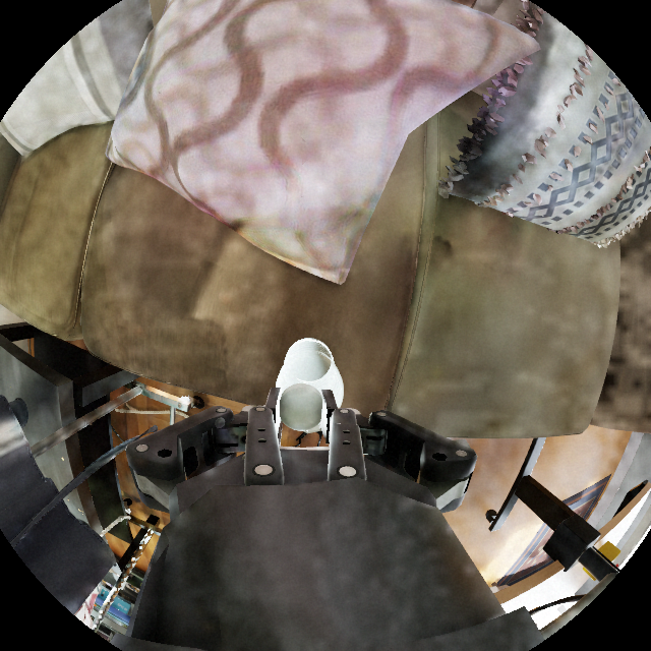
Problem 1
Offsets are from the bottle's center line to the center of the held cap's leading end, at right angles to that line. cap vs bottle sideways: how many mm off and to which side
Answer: 6.0 mm, left
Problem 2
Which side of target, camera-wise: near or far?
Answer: Near.
